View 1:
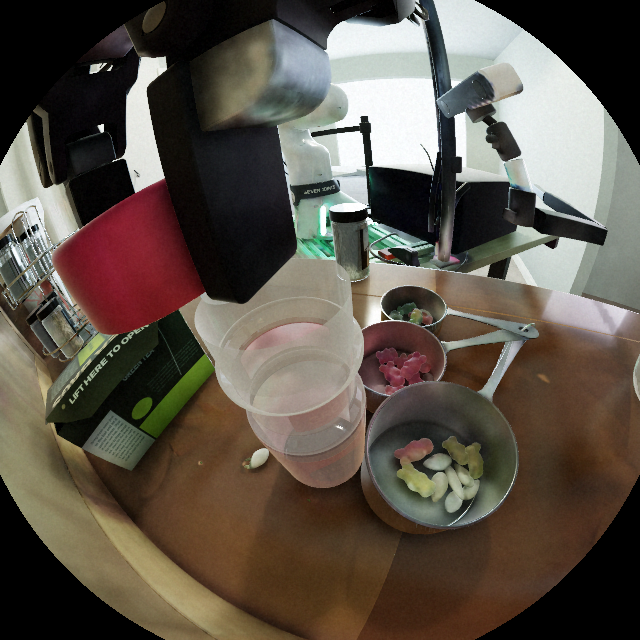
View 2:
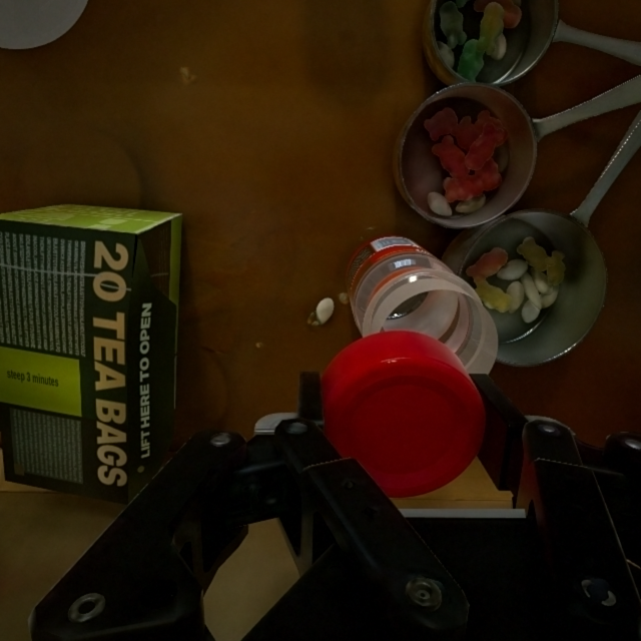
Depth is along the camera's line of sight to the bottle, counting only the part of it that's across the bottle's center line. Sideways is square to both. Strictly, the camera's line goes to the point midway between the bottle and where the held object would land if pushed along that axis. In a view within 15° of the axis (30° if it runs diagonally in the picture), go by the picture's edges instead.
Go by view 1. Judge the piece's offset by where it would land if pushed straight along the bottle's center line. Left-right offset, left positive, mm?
21.4 mm

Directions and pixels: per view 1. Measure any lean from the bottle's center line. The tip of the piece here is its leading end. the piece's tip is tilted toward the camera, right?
no

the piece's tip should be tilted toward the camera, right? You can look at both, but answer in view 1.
yes

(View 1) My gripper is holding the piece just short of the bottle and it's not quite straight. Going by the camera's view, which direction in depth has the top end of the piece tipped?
Toward the camera

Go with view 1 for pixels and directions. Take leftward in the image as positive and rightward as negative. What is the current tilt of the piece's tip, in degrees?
-3°

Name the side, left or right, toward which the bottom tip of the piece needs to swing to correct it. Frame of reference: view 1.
left

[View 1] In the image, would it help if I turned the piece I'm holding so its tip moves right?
No
